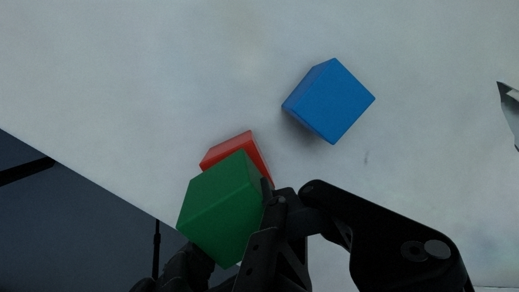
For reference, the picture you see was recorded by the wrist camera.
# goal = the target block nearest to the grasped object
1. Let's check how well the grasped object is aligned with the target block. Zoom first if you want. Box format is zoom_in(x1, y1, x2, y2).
zoom_in(120, 110, 280, 270)
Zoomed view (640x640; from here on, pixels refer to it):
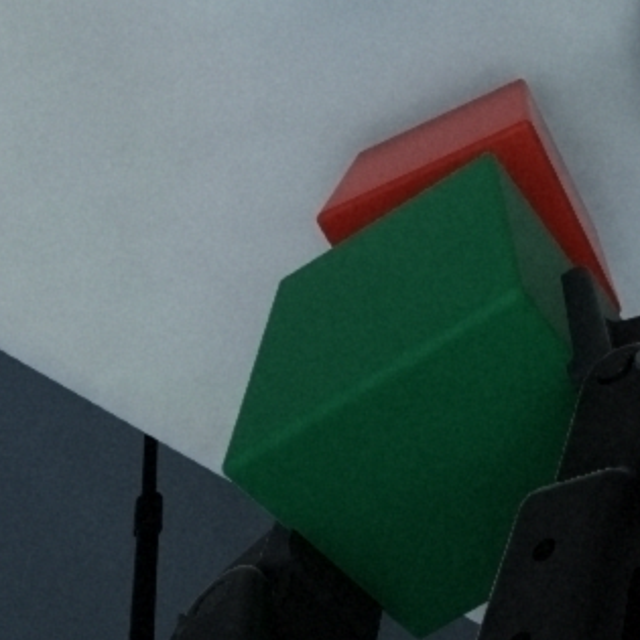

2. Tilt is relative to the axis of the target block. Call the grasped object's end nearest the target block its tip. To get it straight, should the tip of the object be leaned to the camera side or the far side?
Lean it 6° to the far side.

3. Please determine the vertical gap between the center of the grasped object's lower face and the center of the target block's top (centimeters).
0.46

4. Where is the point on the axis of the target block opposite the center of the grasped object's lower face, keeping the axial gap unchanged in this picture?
(472, 278)

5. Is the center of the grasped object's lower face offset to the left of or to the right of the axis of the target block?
left

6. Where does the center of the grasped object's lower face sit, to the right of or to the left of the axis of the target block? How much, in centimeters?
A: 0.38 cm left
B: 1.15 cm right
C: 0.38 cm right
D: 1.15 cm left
A

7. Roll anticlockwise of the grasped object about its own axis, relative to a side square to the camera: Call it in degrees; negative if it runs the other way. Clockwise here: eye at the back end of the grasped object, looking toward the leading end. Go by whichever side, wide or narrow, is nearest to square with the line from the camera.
+31

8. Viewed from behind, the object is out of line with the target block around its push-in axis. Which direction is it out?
Counterclockwise

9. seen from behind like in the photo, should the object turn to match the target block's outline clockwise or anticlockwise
clockwise

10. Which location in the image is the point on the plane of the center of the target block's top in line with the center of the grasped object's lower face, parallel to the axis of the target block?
(453, 288)

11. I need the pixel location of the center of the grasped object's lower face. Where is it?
(451, 298)

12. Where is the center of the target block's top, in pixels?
(473, 268)

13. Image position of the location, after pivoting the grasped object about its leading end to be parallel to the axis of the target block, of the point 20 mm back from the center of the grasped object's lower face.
(444, 348)

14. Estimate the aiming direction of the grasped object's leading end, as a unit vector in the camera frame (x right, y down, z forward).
[-0.16, -0.38, 0.91]

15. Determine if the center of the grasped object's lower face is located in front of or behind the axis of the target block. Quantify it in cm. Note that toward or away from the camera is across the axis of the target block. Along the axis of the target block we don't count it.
0.50 cm behind

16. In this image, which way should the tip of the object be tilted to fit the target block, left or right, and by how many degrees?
Right, 6 degrees

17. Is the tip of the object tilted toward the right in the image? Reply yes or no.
no

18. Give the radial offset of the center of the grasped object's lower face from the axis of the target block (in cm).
0.63
